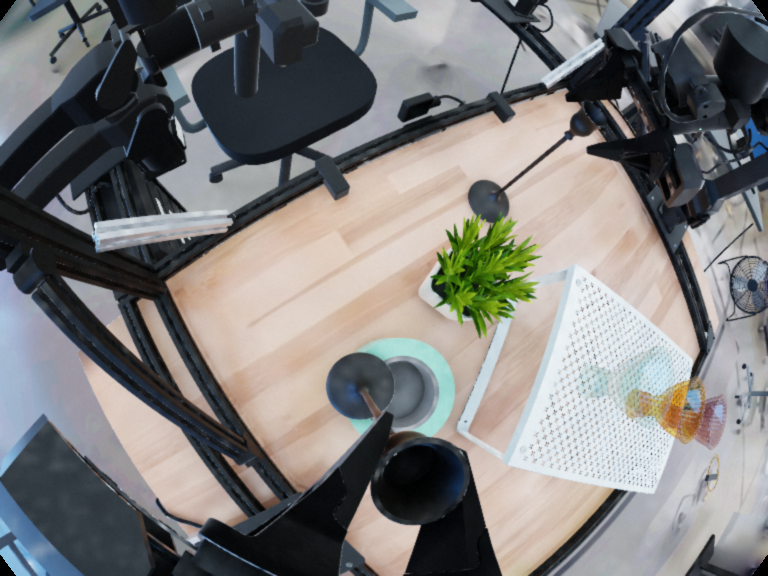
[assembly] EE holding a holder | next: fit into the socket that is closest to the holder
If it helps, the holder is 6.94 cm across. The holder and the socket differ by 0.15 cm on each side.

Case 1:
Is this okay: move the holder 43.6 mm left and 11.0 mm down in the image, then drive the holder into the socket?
No. That move goes the wrong way. Move the holder 43.6 mm right and 11.0 mm down in the image. Then slide it straight in.

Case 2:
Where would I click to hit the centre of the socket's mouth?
x=401, y=394

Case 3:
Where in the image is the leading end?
x=360, y=386

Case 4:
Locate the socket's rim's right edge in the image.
x=434, y=393

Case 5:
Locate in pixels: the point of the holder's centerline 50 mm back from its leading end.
x=365, y=394

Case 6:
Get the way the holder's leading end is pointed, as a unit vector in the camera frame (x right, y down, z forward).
[-0.16, 0.16, 0.98]

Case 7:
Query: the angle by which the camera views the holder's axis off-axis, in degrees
10 deg

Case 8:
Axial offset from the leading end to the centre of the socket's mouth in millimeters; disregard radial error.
Can't tell exactly from this far: about 0 to 24 mm. A closer look would help.

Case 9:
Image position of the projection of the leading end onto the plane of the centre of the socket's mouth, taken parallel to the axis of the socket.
x=360, y=385
